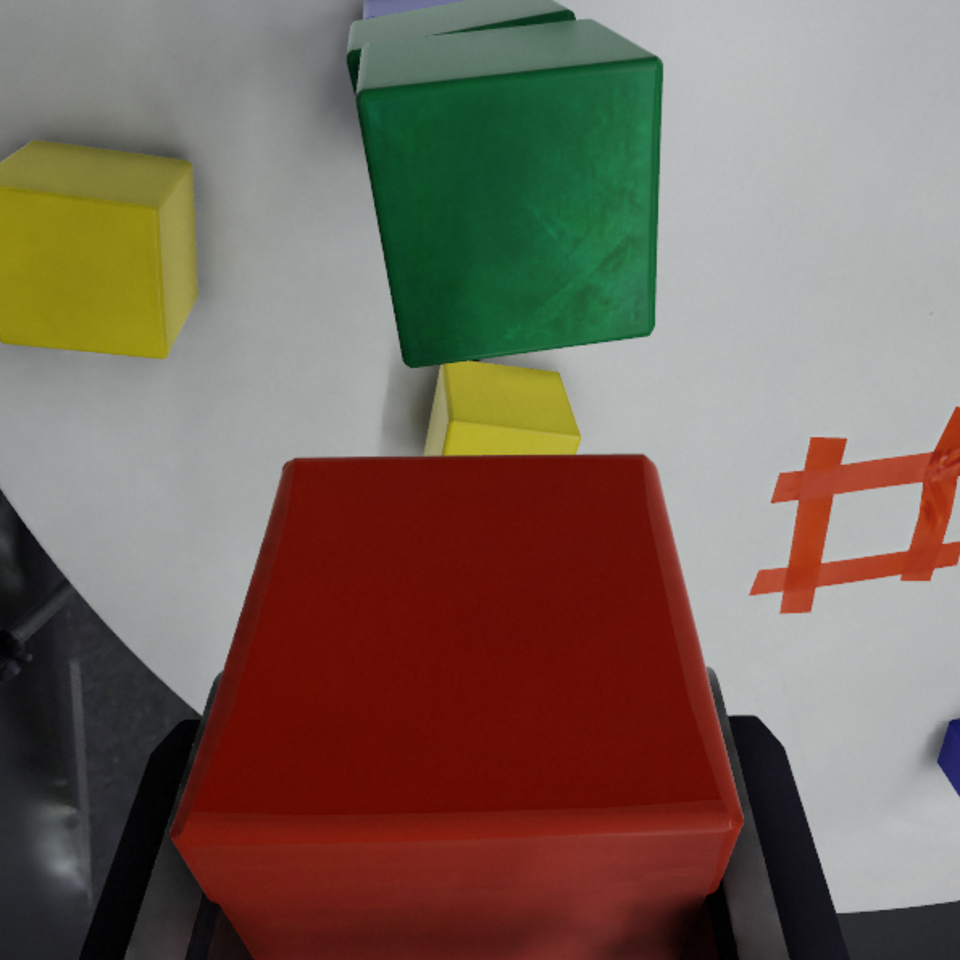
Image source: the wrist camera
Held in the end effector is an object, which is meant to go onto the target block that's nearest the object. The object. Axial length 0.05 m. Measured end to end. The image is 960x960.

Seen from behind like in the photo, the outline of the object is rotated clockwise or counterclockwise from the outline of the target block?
clockwise
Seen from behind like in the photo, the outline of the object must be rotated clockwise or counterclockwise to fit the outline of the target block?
counterclockwise
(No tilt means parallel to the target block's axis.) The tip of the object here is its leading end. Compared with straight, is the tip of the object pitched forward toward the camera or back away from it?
The tip is pitched forward toward the camera.
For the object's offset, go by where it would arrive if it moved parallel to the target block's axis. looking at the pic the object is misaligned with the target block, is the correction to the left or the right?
to the right
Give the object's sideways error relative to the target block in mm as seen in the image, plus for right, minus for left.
-20.6 mm
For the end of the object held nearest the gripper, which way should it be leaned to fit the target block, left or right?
right
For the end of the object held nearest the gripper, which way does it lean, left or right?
left
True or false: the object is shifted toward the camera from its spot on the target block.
False
